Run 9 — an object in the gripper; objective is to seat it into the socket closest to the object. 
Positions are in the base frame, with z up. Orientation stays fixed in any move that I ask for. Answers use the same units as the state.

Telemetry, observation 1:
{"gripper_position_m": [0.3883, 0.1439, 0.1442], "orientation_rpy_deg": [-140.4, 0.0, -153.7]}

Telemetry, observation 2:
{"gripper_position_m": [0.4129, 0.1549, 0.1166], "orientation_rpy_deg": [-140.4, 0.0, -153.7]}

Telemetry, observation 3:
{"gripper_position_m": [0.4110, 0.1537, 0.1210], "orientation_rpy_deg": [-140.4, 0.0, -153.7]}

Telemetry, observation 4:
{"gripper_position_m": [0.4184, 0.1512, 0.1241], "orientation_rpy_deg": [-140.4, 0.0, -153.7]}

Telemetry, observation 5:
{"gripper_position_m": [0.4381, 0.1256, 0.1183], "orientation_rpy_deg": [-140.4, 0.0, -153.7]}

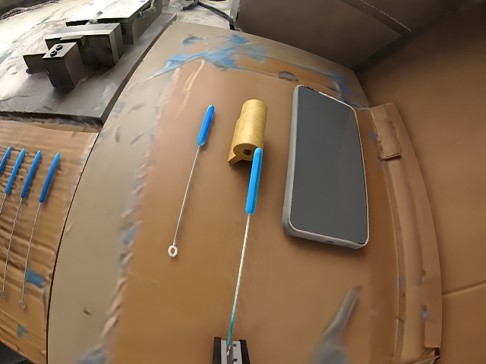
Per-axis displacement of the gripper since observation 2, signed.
[0.0252, -0.0293, 0.0017]

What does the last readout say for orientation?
[-140.4, 0.0, -153.7]

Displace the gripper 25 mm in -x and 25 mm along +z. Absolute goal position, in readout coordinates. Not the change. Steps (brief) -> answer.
Now at [0.4381, 0.1256, 0.1183]
Move by [-0.0250, 0.0000, 0.0250]
x: 0.4381 - 0.0250 = 0.4131
y: 0.1256 + 0.0000 = 0.1256
z: 0.1183 + 0.0250 = 0.1433
Final answer: [0.4131, 0.1256, 0.1433]
